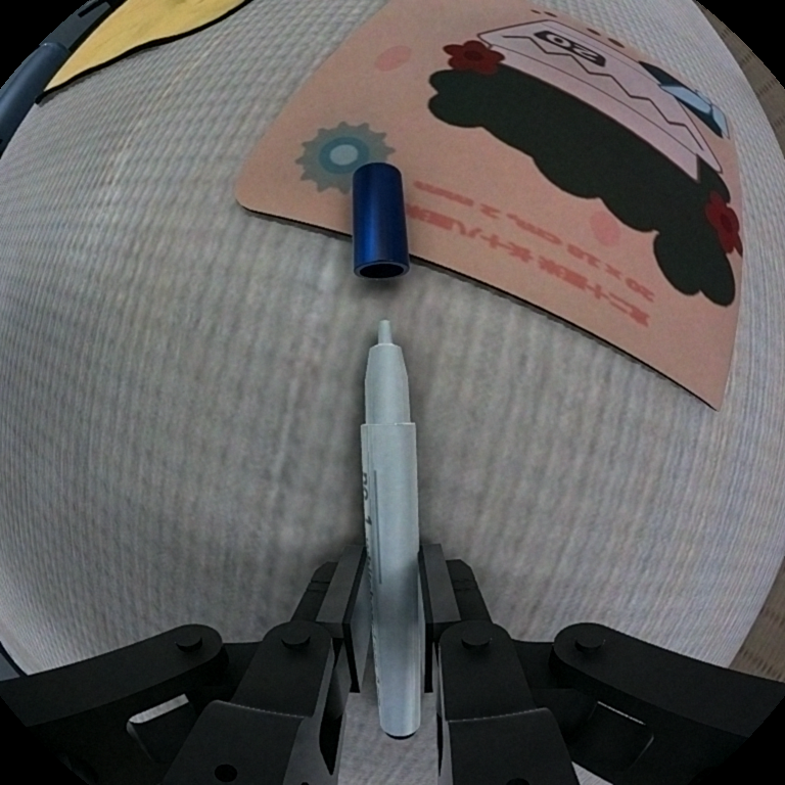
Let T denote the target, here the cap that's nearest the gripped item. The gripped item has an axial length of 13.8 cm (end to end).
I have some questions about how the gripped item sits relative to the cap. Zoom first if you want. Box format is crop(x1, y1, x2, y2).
crop(270, 210, 500, 440)
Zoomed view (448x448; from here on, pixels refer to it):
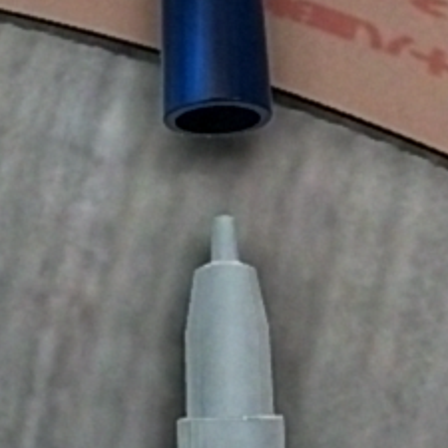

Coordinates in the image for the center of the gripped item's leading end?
[223, 218]

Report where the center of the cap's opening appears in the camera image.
[217, 120]

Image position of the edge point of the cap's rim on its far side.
[218, 134]

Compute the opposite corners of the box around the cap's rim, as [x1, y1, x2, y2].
[174, 105, 260, 134]

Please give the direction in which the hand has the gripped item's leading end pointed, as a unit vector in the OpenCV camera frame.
[-0.04, -1.00, 0.07]

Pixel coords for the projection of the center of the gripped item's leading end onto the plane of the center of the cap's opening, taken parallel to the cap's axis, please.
[218, 126]

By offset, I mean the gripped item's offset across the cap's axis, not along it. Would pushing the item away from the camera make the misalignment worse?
Yes

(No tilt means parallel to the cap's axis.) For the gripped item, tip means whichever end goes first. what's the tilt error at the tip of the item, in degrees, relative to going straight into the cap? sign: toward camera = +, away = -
-5°
